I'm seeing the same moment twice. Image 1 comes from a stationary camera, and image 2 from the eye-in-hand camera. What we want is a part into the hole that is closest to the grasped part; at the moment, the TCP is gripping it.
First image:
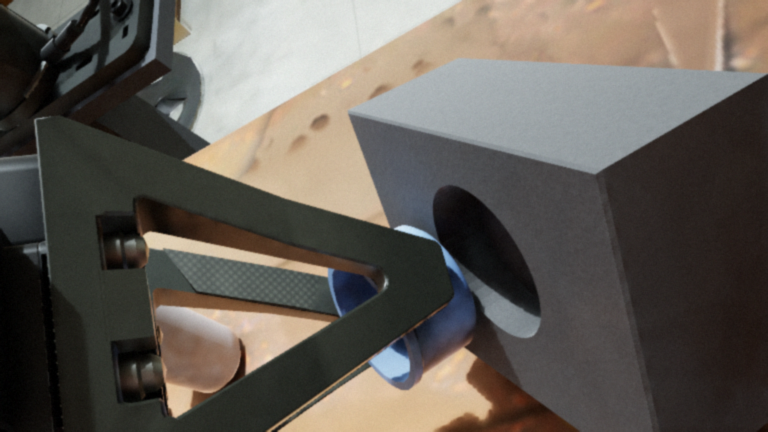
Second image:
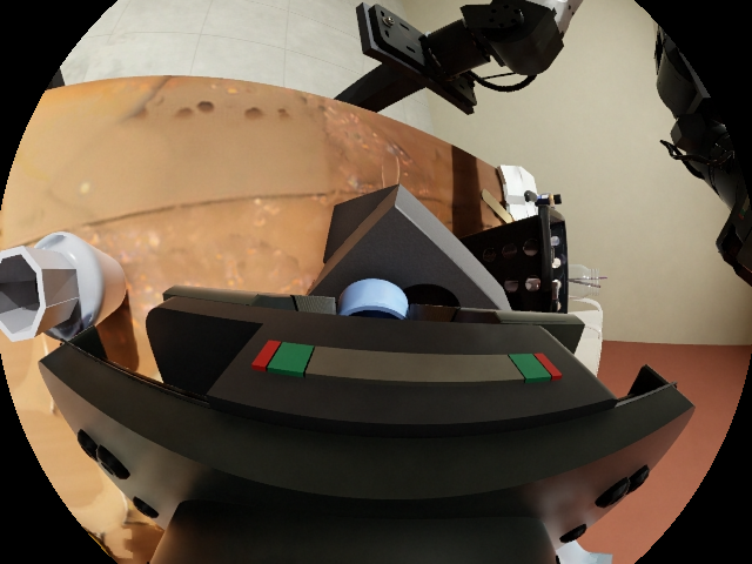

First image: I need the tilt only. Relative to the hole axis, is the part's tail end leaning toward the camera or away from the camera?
toward

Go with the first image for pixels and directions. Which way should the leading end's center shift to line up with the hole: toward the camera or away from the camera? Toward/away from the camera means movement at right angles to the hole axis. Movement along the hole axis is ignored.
toward

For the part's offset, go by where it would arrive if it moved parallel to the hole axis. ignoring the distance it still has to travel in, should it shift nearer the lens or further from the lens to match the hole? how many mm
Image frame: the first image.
nearer the lens, 25.0 mm
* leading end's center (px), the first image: x=436, y=282
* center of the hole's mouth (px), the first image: x=482, y=262
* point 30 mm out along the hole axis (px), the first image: x=359, y=335
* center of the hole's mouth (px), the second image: x=424, y=314
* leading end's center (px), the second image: x=373, y=304
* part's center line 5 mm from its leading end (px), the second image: x=372, y=312
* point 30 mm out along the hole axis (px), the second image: x=424, y=363
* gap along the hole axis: 2.4 mm
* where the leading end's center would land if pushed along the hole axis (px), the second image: x=373, y=301
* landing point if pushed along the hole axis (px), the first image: x=444, y=277

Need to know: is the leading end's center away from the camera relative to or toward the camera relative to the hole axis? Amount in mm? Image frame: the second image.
toward, 4.6 mm

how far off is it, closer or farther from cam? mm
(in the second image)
closer, 4.6 mm
